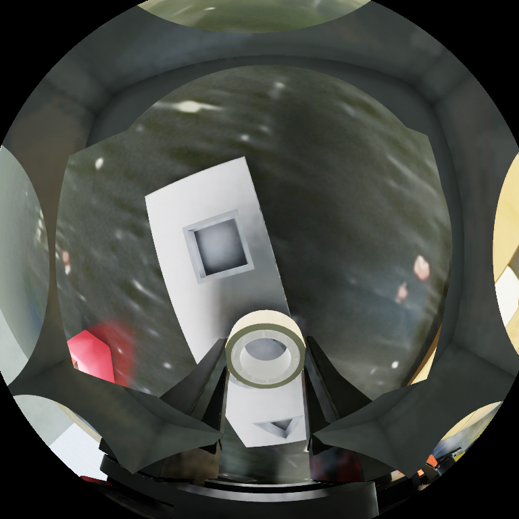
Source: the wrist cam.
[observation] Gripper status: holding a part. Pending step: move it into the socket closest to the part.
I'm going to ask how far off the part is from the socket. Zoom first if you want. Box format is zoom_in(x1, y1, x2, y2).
zoom_in(190, 240, 380, 430)
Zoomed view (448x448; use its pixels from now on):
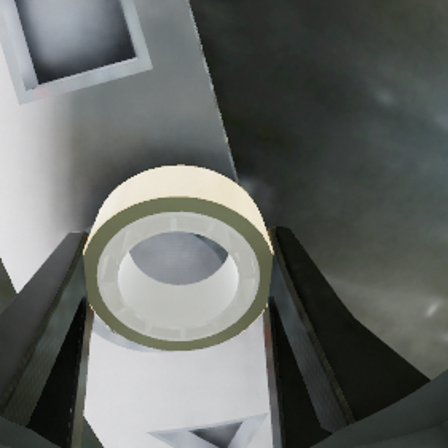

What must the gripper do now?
Move the part 5.8 mm to the left and 21.6 mm further from the camera. Then slide it straight in.
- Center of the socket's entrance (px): (151,288)
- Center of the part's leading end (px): (179,243)
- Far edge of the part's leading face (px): (170,309)
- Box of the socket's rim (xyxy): [77, 223, 228, 343]
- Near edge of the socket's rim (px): (158,224)
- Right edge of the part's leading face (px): (263,249)
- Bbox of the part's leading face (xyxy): [94, 164, 264, 309]
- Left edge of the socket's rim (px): (77,278)
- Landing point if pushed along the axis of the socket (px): (180,225)
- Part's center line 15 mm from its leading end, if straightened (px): (177,276)
